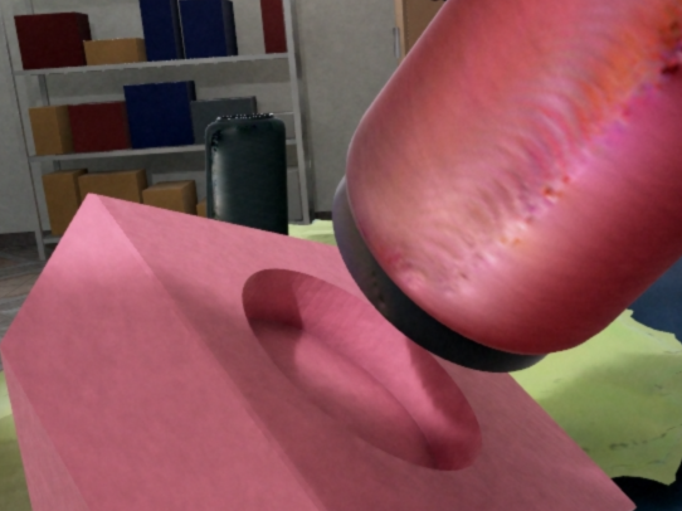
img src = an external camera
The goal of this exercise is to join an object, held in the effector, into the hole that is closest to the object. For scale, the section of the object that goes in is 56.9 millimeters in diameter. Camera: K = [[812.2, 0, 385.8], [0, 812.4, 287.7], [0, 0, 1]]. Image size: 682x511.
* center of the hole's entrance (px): [367, 361]
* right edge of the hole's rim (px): [481, 451]
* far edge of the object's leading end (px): [498, 201]
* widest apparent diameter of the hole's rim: 292 px
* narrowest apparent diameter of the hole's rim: 114 px
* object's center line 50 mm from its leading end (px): [628, 56]
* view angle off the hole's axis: 67°
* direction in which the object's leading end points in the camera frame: [-0.48, 0.58, 0.66]
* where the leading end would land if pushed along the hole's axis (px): [370, 361]
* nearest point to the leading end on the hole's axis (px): [449, 256]
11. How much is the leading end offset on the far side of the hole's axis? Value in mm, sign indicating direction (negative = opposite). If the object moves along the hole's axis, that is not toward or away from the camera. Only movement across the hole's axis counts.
1.2
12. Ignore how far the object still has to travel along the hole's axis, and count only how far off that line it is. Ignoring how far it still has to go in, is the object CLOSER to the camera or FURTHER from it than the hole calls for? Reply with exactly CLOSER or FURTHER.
FURTHER
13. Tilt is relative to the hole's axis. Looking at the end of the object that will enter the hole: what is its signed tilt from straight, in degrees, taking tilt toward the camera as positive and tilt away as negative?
-24°
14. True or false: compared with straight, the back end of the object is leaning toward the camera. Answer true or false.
true
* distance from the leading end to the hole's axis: 1.3 mm
